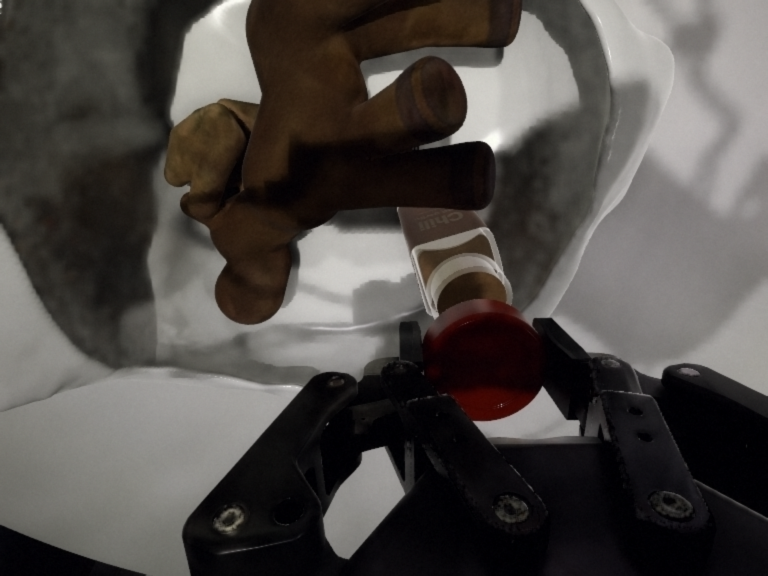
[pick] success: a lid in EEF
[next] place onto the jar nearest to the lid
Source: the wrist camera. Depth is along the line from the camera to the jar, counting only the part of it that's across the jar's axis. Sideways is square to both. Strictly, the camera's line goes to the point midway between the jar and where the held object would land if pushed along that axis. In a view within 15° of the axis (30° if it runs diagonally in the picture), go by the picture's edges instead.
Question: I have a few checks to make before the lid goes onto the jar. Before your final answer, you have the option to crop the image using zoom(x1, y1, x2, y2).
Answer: zoom(390, 230, 580, 420)
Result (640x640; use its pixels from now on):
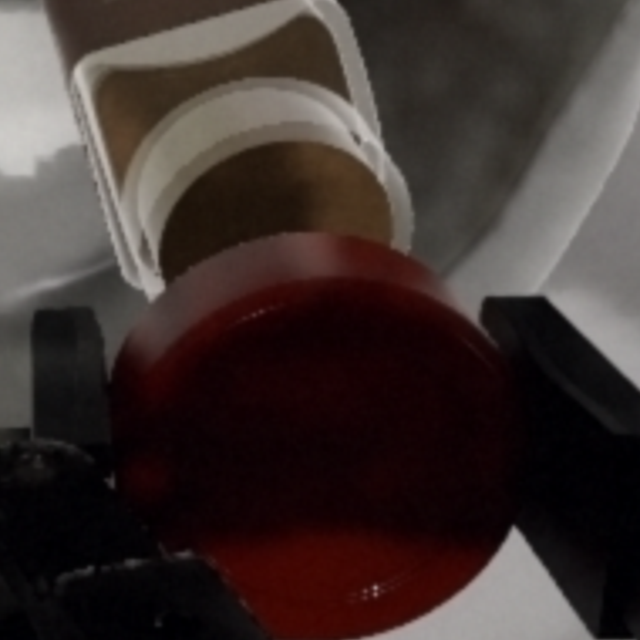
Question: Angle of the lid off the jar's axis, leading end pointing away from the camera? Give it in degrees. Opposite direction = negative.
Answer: 12
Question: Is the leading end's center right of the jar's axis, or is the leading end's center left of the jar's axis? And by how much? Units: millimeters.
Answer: 6 mm left
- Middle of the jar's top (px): [277, 246]
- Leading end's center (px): [297, 410]
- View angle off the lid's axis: 29°
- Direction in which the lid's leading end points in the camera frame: [0.02, -0.31, 0.95]
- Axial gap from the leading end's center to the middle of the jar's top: 36 mm
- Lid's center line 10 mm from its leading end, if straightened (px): [321, 467]
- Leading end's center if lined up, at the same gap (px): [356, 406]
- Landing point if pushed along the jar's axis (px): [227, 249]
